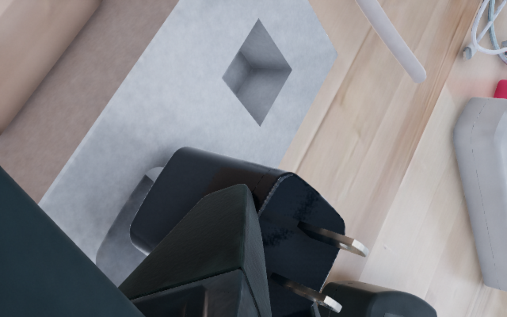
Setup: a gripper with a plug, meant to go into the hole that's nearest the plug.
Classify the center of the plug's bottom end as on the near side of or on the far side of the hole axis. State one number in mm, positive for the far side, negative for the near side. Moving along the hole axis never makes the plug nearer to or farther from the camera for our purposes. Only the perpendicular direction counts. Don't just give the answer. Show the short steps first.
Leading end at (189, 214), hole at (160, 240)
Gap along the axis ≈ 5.8 mm
Pushed straight in, it lands at (175, 209)
Its miss has a component of 4.1 px to the far side
Scale that way ≈ 2.68 px/mm
Offset = 4.1 / 2.68 = 1.5 mm
Final answer: +1.5
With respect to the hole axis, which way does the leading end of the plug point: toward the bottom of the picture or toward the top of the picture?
up
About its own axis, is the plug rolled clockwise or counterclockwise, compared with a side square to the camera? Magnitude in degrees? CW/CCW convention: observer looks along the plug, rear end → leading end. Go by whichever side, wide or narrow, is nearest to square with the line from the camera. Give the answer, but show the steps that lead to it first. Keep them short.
Across its leading end, its midline runs from (160, 264) to (217, 166)
Square to the camera, that would run from (168, 267) to (211, 161)
So it's rolled about 11° clockwise
Final answer: 11 deg clockwise
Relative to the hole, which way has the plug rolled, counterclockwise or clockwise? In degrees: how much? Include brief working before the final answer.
Across its leading end, its midline runs from (160, 264) to (217, 166)
Matched to the hole, that would run from (157, 262) to (220, 168)
So it's rolled about 4° counterclockwise
Final answer: 4 deg counterclockwise
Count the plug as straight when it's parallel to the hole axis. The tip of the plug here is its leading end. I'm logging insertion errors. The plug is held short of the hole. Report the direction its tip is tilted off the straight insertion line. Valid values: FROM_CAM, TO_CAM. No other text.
FROM_CAM
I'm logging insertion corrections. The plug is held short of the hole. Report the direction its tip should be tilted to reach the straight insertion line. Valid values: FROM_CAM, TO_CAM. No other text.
TO_CAM
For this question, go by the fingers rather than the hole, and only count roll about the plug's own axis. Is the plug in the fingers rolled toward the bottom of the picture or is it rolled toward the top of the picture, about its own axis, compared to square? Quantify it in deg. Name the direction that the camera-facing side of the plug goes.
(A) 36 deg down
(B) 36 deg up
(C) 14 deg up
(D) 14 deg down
D
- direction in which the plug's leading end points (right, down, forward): [-0.67, -0.17, 0.72]
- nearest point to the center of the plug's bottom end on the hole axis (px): (174, 245)
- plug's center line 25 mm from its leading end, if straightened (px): (260, 234)
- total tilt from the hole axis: 6 deg
